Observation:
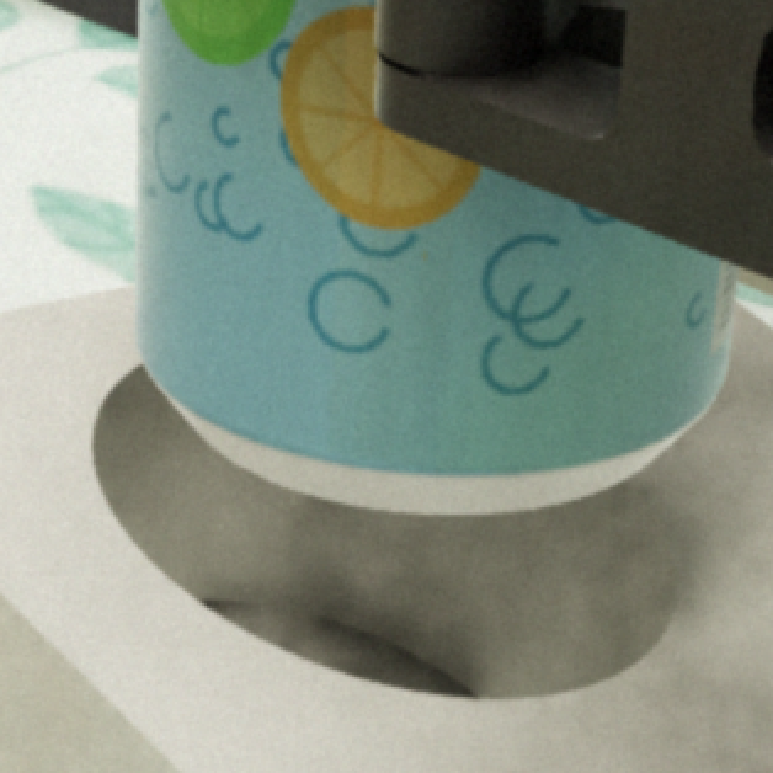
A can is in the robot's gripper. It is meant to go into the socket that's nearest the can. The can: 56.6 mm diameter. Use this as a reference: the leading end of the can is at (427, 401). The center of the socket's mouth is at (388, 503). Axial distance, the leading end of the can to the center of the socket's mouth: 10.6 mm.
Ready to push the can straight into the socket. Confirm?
No. Swing the can's back end 14 degrees to the right and 3 degrees nearer to the camera, pivoting on its leading end. Move the can 2.9 mm nearer to the camera. Then push it straight in.
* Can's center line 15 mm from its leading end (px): (436, 258)
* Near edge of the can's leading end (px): (383, 517)
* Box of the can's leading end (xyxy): [172, 297, 680, 521]
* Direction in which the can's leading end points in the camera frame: [-0.05, 0.89, 0.46]
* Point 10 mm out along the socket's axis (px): (417, 419)
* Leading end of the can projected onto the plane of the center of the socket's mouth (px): (396, 489)
